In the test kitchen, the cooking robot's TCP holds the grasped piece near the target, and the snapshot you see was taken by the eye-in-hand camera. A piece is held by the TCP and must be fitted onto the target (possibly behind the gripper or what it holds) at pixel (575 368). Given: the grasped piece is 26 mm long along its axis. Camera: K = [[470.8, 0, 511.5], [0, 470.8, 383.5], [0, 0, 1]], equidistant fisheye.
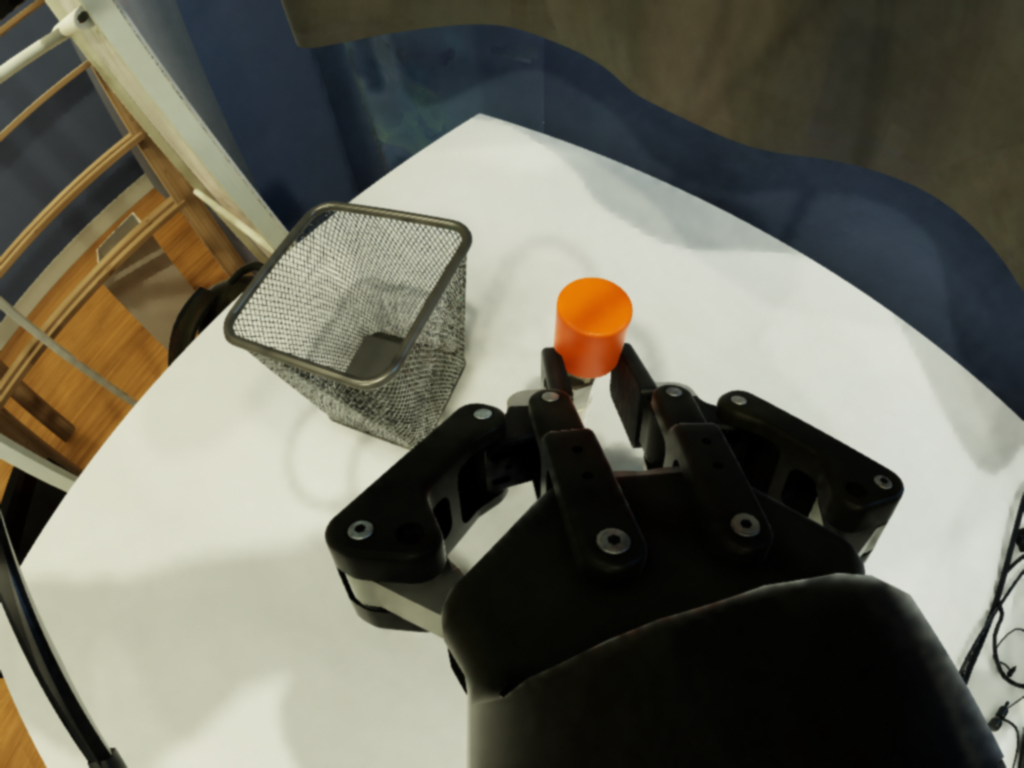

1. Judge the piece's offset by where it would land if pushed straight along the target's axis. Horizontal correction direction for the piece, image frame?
left

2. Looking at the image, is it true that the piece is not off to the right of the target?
No

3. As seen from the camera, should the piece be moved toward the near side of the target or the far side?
far
